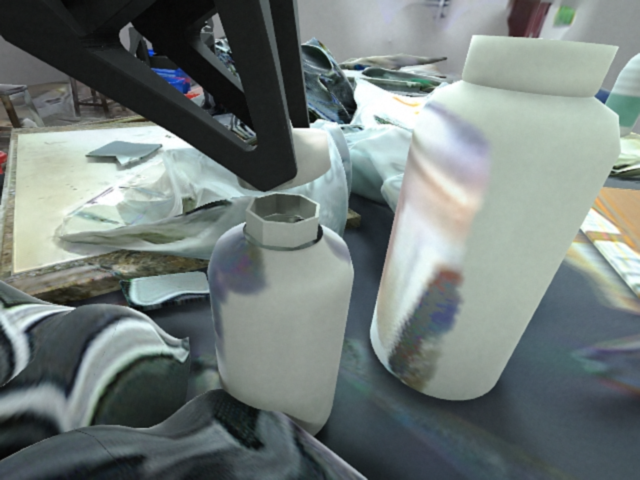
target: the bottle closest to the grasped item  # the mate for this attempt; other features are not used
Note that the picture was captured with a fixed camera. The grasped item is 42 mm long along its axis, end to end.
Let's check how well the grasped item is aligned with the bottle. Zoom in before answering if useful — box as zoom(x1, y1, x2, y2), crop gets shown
zoom(230, 110, 380, 260)
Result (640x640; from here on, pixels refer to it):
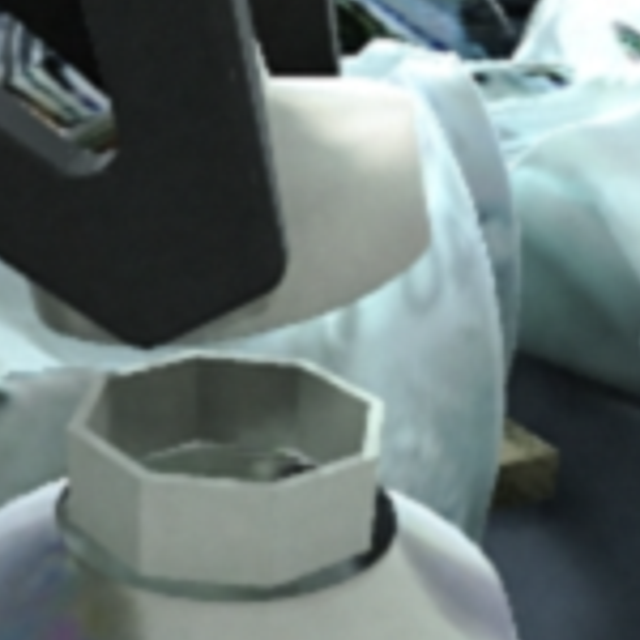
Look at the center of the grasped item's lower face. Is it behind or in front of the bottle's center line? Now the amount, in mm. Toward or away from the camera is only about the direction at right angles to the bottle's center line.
Behind, 0.5 mm
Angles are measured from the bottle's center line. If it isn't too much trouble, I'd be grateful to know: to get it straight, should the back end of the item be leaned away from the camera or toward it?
Toward
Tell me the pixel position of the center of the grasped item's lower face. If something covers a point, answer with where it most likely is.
[235, 271]
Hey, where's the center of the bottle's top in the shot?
[230, 413]
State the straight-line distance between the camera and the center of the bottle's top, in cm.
14.3 cm
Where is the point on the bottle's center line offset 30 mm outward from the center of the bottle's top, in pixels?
[237, 102]
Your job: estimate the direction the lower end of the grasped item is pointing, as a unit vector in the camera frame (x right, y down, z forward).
[0.16, 0.85, 0.50]
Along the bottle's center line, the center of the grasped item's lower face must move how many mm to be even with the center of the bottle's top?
14.3 mm
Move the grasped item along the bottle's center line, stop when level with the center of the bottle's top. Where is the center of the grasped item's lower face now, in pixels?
[232, 411]
